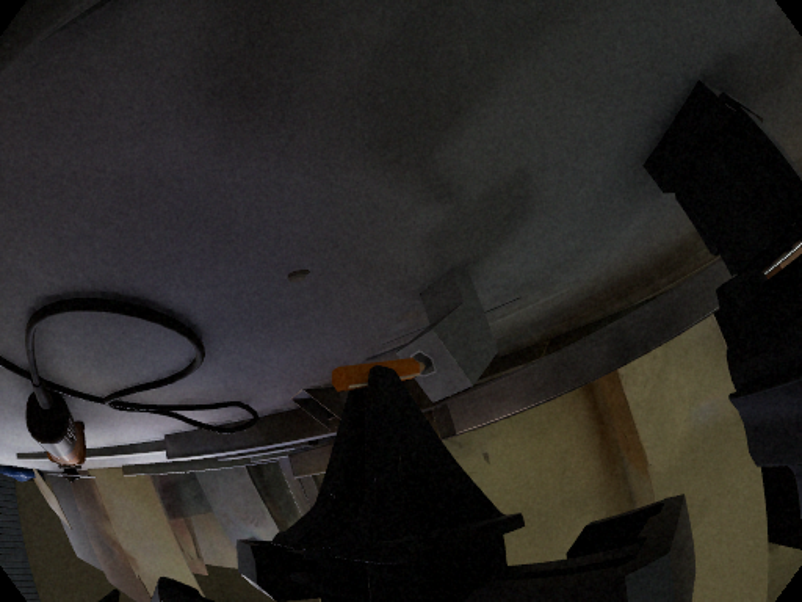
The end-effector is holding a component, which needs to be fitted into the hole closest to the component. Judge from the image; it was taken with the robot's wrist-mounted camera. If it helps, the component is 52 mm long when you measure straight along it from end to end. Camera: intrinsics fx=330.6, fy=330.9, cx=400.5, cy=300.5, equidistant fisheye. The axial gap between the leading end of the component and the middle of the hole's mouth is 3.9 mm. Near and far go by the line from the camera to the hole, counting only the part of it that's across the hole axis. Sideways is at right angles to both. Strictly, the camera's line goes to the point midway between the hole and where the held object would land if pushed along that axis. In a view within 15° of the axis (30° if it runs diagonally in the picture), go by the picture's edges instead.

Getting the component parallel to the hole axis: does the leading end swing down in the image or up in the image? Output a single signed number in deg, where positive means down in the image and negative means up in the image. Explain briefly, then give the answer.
Leading end at (426, 365)
50 mm back along its center line: (342, 378)
If it were straight, that would be at (360, 426)
The difference has a component of 47.2 px up in the image
At about 2.57 px/mm, that's 47.2 / 2.57 = 18.4 mm
Its tail end leans asin(18.4 / 50) = 22° that way, so its leading end points down in the image
Final answer: -22
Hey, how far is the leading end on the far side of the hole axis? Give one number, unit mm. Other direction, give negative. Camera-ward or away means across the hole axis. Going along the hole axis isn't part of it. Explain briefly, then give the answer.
Leading end at (426, 365), hole at (422, 364)
Gap along the axis ≈ 3.9 mm
Pushed straight in, it lands at (430, 361)
Its miss has a component of 6.9 px toward the camera
Scale that way ≈ 1.42 px/mm
Offset = 6.9 / 1.42 = 4.9 mm
Final answer: -4.9
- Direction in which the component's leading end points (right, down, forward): [0.70, 0.03, 0.72]
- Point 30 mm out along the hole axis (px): (388, 396)
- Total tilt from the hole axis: 23 degrees
